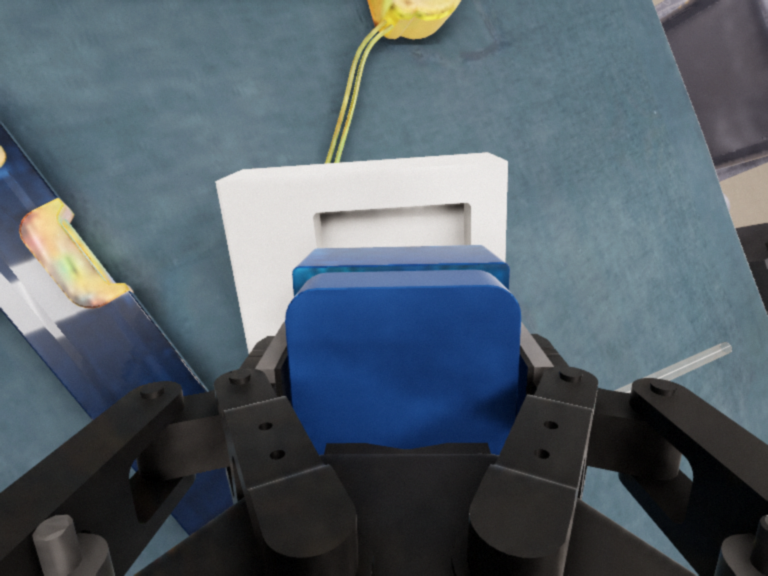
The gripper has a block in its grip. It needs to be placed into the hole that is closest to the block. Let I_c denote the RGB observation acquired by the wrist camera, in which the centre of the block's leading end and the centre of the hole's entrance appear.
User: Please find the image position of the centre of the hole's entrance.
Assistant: (396, 282)
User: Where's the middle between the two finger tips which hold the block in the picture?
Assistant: (401, 349)
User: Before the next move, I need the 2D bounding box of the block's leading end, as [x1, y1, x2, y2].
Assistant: [311, 244, 486, 407]
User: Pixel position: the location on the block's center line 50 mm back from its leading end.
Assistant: (403, 389)
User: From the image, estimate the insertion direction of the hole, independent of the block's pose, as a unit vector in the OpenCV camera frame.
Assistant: [0.00, -0.36, 0.93]
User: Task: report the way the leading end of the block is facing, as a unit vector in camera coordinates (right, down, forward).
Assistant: [0.02, -0.23, 0.97]
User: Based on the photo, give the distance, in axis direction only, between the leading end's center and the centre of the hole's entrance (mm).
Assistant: 28.1 mm
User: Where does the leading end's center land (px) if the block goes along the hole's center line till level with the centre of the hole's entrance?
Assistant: (397, 300)
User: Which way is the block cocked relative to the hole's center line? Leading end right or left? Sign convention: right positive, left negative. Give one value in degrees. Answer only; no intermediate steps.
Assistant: +0.2
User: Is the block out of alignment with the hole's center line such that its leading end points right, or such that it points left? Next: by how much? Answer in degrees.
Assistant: right, 0.2°
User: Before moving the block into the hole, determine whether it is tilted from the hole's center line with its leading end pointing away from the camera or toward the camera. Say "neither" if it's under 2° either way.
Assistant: away
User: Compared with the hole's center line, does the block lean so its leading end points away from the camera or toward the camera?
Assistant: away
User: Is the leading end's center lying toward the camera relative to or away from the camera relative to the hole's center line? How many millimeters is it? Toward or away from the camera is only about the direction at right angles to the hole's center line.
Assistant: away, 8.6 mm
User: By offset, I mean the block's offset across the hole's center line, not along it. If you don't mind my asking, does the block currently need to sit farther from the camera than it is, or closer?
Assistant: closer
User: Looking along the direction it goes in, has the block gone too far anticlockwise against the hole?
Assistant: No
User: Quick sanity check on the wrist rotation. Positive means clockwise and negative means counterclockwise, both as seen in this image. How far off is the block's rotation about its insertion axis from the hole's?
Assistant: 2.5°
